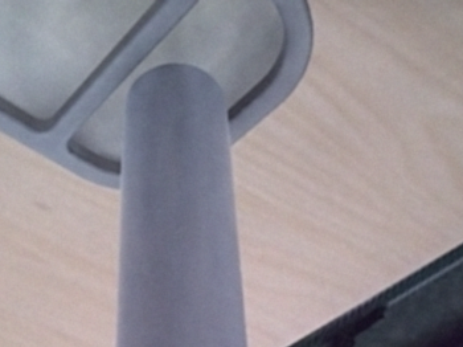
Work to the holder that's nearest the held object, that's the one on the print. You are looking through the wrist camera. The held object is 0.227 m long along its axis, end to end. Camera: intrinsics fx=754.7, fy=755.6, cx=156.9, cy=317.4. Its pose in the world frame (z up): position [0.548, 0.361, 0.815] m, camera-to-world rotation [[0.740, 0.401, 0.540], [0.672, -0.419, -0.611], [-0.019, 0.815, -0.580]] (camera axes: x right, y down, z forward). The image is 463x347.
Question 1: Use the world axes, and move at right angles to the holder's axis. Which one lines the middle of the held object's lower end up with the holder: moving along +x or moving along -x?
+x

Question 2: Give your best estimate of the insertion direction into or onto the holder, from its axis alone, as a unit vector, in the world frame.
[0.00, 0.00, -1.00]

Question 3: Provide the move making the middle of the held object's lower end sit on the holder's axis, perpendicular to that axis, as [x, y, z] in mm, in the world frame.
[2.6, -0.2, 0.0]

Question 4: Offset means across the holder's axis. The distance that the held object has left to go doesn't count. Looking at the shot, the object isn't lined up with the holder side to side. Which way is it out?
Left

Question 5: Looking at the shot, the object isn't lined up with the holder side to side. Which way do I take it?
Right

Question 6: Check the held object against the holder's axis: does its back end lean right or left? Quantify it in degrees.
right, 1 deg

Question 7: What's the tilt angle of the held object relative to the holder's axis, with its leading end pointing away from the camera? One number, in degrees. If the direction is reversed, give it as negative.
1

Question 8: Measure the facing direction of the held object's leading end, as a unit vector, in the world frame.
[0.00, -0.03, -1.00]

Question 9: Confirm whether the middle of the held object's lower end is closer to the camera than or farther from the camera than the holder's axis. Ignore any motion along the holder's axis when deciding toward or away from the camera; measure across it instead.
closer

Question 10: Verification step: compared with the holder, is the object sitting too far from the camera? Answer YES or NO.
NO

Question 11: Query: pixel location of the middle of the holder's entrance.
(182, 99)

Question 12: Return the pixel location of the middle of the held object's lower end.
(175, 103)

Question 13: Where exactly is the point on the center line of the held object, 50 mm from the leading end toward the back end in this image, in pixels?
(179, 259)

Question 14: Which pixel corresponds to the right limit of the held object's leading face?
(225, 102)

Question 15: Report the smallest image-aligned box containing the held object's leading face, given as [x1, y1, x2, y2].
[125, 60, 225, 142]

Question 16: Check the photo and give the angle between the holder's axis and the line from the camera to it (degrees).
38 deg

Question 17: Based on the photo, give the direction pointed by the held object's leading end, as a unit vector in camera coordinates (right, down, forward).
[0.00, -0.80, 0.59]

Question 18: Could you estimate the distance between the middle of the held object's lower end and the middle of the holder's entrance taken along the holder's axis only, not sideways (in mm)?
3.9 mm

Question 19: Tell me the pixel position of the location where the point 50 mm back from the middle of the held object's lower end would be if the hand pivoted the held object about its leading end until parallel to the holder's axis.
(173, 262)

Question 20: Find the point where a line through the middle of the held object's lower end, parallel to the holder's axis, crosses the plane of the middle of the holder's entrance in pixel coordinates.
(175, 93)
